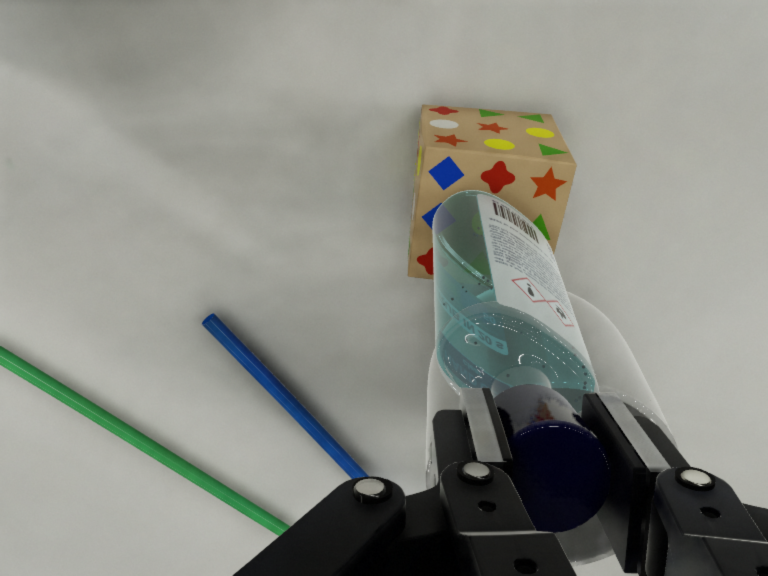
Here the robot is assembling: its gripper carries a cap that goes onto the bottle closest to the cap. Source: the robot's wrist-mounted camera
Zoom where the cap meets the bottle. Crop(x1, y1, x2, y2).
crop(400, 260, 690, 550)
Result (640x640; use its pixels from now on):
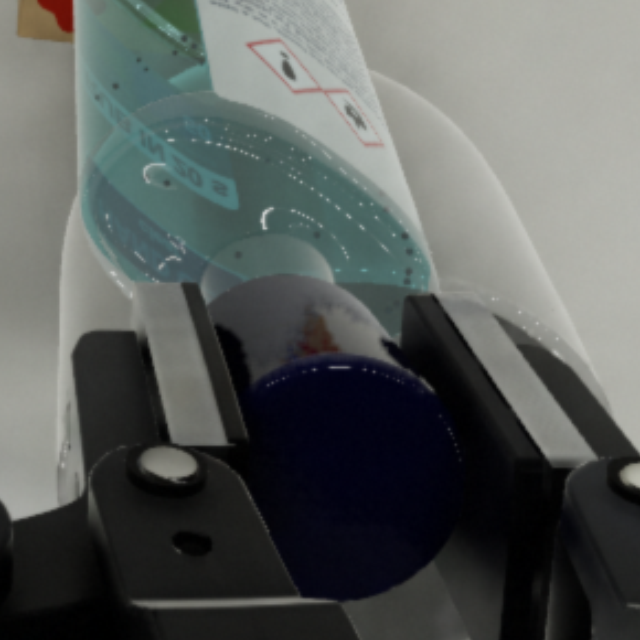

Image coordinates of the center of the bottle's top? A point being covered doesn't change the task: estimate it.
x=268, y=287

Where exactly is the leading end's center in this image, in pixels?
x=282, y=378

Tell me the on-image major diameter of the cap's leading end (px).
221

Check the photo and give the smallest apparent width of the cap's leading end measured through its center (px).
207

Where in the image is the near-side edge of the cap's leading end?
x=257, y=276

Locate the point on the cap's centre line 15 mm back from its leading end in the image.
x=311, y=434

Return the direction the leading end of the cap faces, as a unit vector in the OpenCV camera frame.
[0.01, -0.17, 0.99]

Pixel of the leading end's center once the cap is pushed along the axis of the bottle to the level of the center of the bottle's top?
x=264, y=286

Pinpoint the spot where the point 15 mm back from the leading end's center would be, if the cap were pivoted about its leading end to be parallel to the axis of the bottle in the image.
x=302, y=478

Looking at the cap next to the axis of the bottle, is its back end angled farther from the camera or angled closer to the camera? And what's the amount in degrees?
19° closer

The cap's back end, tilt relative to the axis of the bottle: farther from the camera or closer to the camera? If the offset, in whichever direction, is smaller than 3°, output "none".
closer

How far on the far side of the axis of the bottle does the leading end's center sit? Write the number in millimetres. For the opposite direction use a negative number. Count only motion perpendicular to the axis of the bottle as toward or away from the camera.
-0.2
